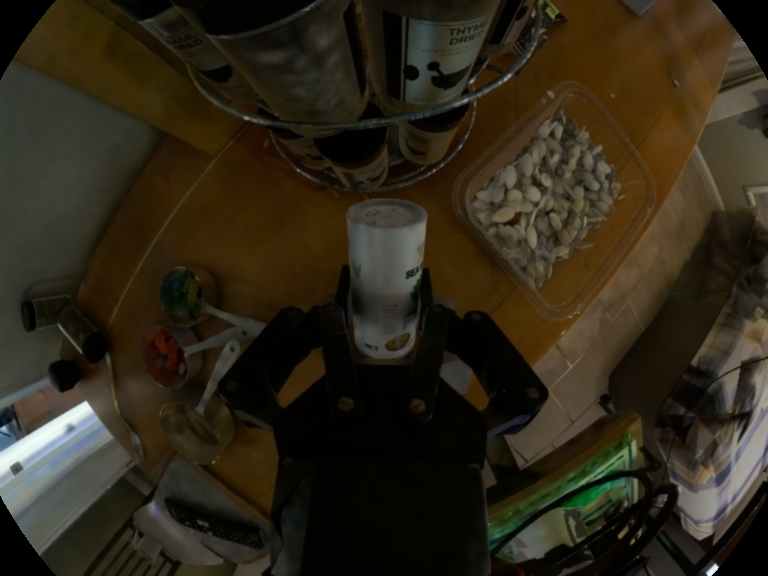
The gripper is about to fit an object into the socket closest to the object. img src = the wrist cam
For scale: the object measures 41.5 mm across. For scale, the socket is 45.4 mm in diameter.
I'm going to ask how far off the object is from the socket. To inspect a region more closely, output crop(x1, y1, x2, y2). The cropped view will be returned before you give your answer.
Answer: crop(240, 170, 540, 470)
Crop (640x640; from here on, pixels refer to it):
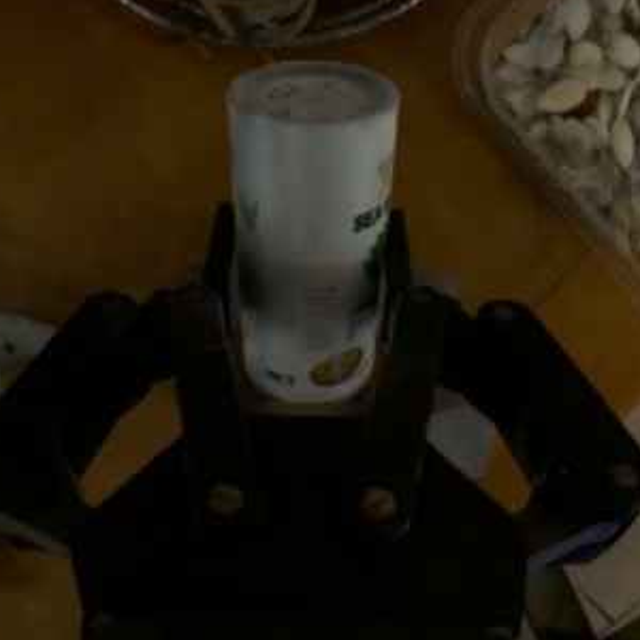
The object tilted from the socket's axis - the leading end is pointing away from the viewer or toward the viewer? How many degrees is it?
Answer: away, 4°
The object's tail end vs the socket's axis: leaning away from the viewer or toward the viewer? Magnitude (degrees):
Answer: toward, 4°
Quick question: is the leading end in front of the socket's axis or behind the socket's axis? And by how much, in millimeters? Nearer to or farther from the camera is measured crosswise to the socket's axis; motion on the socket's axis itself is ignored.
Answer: in front, 5.2 mm
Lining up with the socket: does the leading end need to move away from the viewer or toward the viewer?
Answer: away
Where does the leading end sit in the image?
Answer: (309, 359)
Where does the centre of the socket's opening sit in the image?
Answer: (310, 353)
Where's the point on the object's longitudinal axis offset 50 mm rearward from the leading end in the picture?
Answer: (311, 230)
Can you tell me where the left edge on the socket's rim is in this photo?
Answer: (241, 351)
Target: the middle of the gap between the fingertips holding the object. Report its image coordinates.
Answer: (311, 231)
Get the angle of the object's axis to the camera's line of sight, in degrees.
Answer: 44°
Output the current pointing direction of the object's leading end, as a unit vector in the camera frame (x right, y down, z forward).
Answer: [-0.01, 0.81, 0.59]
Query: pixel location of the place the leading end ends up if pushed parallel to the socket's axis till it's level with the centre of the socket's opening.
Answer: (309, 363)
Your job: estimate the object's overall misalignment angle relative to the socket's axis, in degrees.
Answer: 4°
